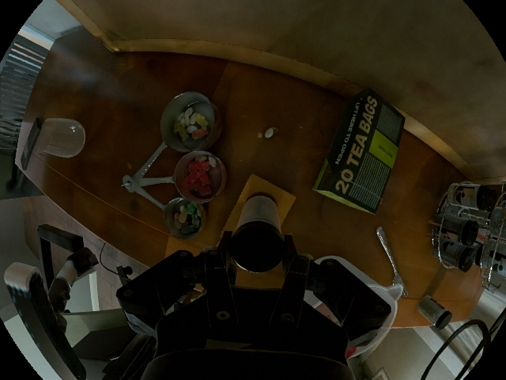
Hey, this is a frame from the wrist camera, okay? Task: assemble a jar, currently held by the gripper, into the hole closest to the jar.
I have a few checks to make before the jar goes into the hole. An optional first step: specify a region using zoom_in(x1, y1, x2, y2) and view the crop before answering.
zoom_in(220, 170, 320, 270)
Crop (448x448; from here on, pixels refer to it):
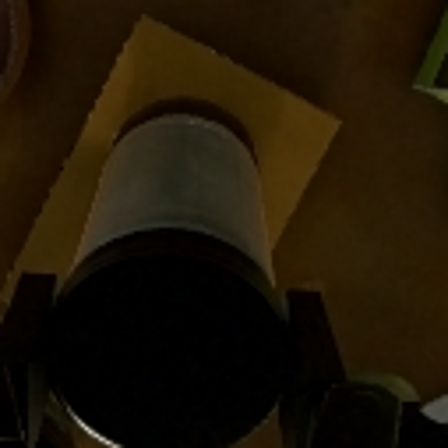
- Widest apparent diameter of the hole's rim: 157 px
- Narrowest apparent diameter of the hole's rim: 155 px
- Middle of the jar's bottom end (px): (180,189)
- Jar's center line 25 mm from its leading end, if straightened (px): (178,206)
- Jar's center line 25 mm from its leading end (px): (177,225)
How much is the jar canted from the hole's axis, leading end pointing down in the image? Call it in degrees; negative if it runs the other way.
-11
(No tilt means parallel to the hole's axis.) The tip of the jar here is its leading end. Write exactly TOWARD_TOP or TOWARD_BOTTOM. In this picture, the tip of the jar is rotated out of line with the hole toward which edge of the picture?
TOWARD_TOP
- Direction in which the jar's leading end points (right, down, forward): [0.06, -0.25, 0.97]
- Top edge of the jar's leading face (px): (180,113)
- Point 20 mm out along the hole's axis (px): (181,188)
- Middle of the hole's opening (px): (182,176)
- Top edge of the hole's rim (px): (182,96)
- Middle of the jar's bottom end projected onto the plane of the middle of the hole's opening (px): (180,184)
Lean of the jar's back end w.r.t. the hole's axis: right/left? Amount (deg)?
1 degree left
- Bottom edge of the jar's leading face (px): (180,260)
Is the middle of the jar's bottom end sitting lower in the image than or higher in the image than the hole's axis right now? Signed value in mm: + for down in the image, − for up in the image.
+2
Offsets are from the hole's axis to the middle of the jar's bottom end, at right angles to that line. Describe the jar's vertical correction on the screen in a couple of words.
Move it up
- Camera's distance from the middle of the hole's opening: 24.7 cm
